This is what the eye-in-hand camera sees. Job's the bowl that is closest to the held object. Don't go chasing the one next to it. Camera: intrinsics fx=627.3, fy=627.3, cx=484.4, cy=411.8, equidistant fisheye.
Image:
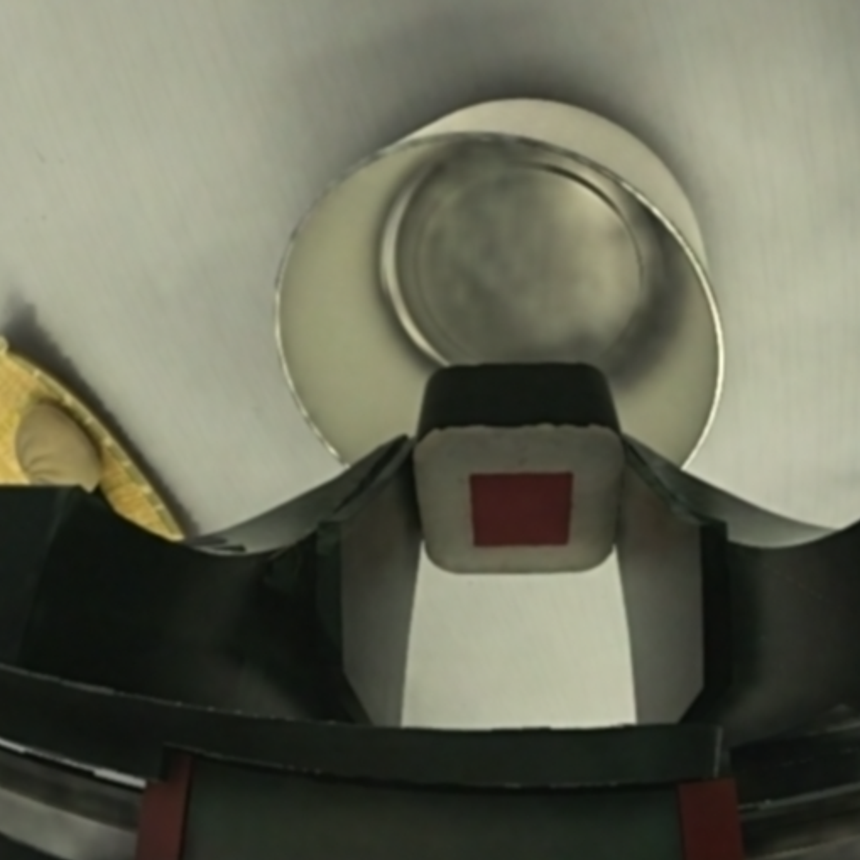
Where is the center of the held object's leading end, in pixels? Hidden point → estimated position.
(517, 437)
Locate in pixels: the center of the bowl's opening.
(482, 371)
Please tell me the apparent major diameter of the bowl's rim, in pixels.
449
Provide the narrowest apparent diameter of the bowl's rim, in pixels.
382
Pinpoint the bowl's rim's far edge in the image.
(432, 518)
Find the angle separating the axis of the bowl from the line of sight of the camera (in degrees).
33.8
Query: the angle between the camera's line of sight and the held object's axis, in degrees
36.6
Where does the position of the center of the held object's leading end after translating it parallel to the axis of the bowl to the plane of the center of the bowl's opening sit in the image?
(524, 416)
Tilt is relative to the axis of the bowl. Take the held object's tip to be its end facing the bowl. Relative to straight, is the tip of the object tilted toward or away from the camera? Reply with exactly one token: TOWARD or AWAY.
AWAY
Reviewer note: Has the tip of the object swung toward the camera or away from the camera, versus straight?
The tip has swung 4.1° away from the camera.
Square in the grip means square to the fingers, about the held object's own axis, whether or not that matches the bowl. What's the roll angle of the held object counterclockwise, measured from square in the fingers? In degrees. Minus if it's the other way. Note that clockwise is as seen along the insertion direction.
-1.3
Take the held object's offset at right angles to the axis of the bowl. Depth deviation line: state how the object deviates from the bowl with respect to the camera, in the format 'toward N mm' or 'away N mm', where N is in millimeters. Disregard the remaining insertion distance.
away 8.2 mm
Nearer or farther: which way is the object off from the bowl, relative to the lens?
Farther
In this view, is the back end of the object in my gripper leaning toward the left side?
No
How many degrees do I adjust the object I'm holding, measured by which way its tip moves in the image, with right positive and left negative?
11.2°
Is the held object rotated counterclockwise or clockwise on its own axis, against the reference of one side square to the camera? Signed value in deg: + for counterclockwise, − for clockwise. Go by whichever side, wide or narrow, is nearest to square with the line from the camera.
-1.3
